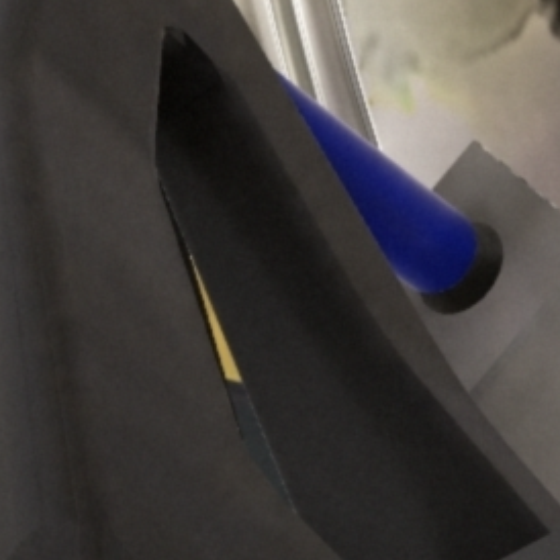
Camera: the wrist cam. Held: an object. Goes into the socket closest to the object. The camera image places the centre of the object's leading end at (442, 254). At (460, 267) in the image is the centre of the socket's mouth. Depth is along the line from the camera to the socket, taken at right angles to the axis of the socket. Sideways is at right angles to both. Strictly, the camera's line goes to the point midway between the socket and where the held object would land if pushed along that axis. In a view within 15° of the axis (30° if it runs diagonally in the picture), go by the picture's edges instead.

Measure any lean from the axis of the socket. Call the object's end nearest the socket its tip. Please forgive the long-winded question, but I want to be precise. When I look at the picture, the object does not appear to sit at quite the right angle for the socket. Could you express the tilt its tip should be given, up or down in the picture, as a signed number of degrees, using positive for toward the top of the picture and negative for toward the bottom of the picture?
-2°

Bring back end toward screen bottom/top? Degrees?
Toward screen top, 2°

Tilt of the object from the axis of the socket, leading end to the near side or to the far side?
Far side

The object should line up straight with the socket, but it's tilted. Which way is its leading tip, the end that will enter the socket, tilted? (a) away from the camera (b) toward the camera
a

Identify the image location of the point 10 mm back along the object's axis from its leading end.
(360, 193)

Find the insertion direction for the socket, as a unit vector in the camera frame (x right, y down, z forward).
[0.58, 0.57, 0.57]

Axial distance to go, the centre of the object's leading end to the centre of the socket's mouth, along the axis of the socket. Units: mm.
1.8 mm

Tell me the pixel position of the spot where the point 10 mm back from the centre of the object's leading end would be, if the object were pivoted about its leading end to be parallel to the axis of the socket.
(359, 186)

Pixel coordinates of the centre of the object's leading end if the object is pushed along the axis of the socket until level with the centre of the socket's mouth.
(457, 266)
